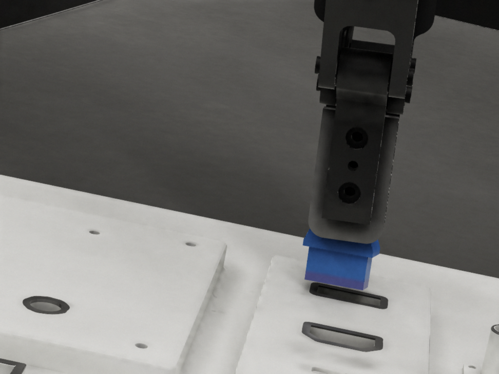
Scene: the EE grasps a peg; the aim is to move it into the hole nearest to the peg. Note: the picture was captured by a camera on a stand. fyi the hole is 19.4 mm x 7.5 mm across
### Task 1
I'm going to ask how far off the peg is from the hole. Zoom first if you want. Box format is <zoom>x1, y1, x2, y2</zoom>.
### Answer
<zoom>230, 204, 400, 374</zoom>
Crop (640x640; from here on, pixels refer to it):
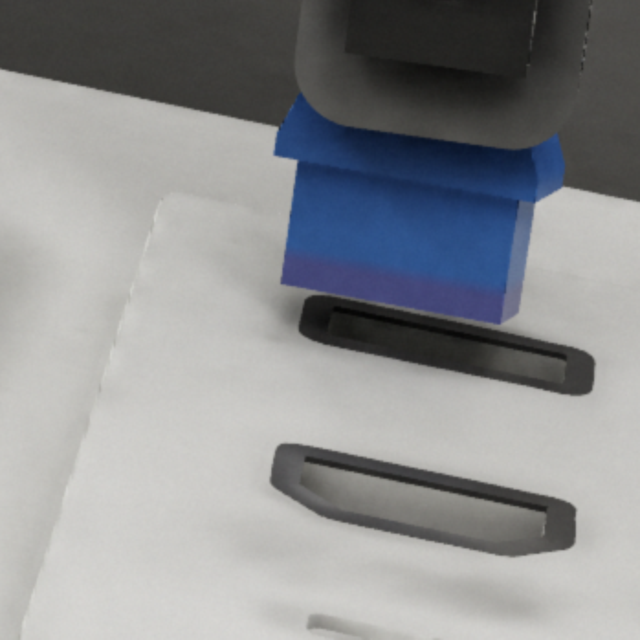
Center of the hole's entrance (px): (447, 344)
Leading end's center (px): (399, 298)
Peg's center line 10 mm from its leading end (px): (417, 175)
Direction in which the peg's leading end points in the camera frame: [-0.13, 0.98, 0.13]
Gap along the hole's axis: 3.9 mm

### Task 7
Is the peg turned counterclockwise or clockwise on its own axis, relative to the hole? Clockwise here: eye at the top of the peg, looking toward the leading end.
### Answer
Clockwise

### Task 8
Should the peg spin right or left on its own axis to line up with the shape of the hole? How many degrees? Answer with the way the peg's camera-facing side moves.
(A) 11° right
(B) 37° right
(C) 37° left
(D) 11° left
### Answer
A

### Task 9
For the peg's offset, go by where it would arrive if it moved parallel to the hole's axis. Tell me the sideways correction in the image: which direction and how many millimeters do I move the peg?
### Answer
Right, 4.5 mm

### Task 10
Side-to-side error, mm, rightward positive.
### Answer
-4.5 mm

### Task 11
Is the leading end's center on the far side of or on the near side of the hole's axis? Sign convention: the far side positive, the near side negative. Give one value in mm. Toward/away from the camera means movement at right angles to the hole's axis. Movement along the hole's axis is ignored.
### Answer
-2.9

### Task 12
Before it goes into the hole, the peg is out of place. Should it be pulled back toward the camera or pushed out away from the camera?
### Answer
Pushed out

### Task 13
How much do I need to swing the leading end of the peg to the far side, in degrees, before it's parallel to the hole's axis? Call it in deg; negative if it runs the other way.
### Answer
+8

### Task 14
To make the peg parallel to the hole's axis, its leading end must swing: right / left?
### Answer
Left
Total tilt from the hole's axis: 9°
